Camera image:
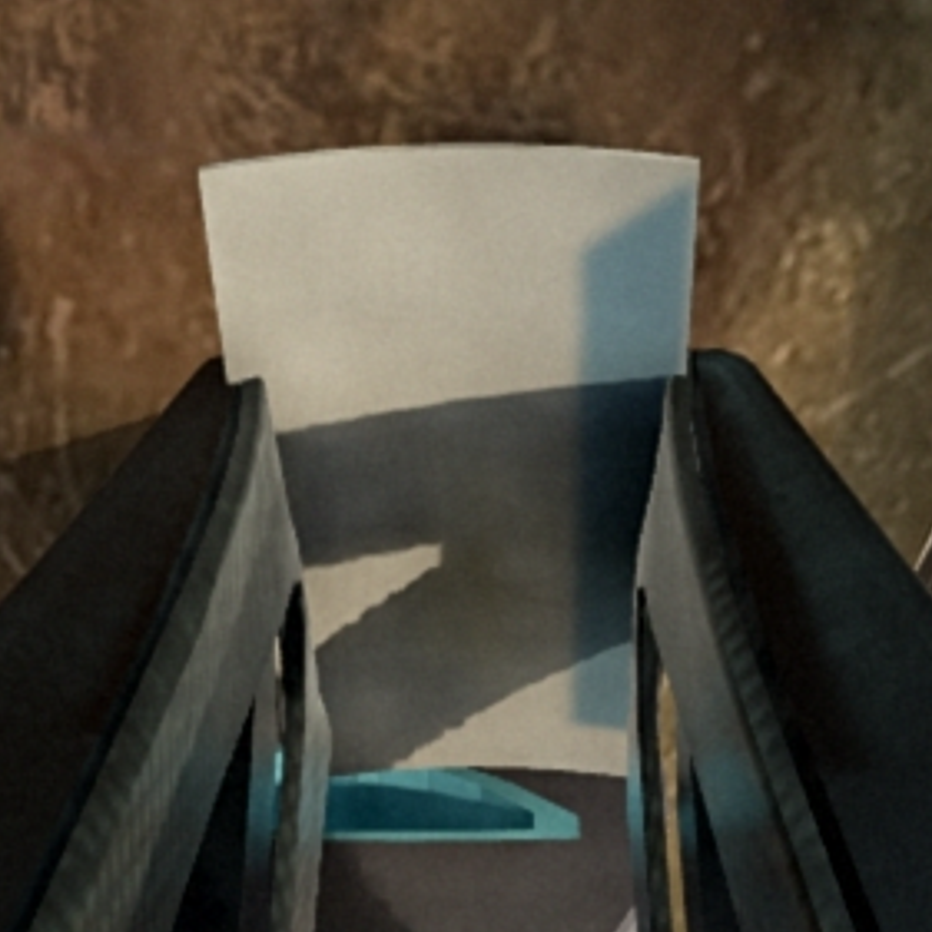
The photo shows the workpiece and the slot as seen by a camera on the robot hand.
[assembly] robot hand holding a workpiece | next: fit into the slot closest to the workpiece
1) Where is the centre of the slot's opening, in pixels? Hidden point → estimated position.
(320, 789)
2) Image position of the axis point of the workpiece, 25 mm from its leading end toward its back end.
(462, 521)
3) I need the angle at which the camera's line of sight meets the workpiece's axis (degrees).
33°
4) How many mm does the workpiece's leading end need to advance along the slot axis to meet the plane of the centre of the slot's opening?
5 mm
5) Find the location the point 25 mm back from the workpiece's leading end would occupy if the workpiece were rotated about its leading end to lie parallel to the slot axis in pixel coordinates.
(460, 485)
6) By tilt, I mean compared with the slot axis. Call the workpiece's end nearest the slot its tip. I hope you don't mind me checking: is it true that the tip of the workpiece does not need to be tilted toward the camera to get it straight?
No
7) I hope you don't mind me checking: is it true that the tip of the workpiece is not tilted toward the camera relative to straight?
Yes
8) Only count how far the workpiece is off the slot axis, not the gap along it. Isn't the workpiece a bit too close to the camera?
Yes
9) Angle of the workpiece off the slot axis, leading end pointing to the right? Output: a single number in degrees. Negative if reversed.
0
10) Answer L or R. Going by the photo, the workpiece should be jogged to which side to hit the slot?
L
